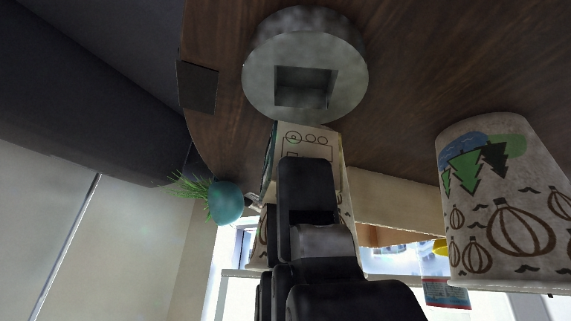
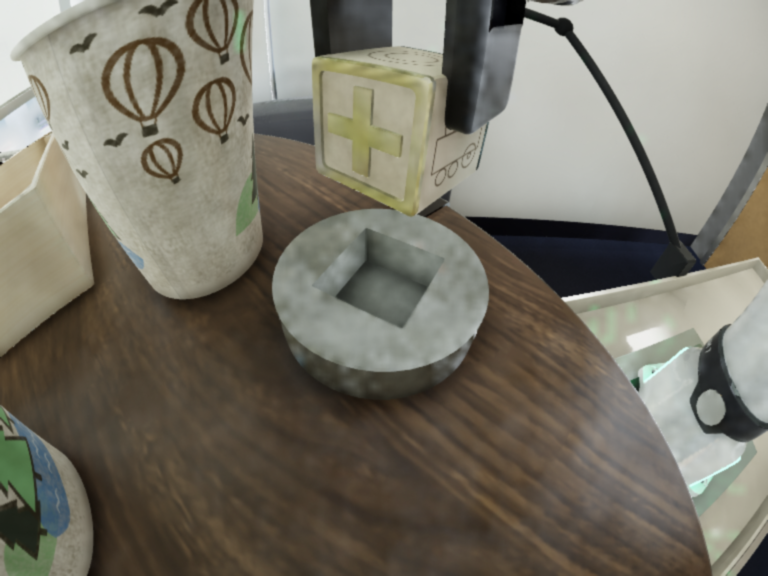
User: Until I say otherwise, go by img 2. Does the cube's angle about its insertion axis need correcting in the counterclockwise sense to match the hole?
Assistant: Yes.

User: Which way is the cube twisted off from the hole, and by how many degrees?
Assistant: Clockwise, 10°

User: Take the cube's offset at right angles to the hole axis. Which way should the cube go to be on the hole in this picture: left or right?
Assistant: left

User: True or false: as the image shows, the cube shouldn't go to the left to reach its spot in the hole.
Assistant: False

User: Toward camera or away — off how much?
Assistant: 0.9 mm toward the camera.

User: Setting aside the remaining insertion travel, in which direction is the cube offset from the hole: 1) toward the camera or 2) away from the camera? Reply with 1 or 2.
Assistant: 1

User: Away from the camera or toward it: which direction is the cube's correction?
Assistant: Away from the camera.
